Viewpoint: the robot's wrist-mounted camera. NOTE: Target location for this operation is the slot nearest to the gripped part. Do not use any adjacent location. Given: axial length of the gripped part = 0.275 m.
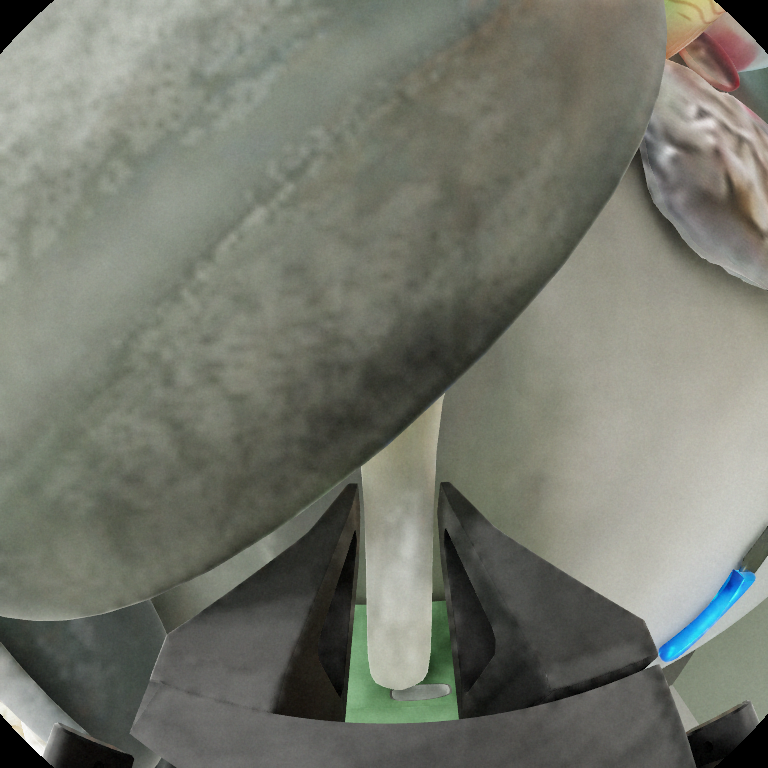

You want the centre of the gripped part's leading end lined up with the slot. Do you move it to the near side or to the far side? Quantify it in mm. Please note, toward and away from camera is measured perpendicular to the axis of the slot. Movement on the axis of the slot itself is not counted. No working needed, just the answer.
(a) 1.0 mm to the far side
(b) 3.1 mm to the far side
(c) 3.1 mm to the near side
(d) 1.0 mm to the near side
c
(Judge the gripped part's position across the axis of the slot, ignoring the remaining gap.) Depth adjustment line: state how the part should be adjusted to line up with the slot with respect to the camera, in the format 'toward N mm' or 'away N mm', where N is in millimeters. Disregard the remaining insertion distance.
toward 3.1 mm
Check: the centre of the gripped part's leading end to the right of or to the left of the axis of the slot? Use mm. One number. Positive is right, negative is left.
-10.2
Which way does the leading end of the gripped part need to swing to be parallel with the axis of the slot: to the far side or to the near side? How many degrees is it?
Far side, 0.6 degrees
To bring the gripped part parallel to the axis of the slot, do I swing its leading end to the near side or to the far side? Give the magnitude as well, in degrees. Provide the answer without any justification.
Far side, 0.6 degrees
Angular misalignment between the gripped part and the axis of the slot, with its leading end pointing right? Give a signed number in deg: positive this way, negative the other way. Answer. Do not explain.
-0.3
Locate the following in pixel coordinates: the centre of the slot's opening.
[420, 692]
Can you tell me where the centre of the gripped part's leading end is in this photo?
[399, 683]
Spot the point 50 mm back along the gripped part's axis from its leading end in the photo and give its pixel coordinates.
[399, 618]
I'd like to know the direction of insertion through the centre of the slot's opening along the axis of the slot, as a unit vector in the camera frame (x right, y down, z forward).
[0.03, 0.99, 0.16]
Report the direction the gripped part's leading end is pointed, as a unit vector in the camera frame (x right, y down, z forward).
[0.02, 0.99, 0.15]
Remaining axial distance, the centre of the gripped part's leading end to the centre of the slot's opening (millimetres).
3.4 mm
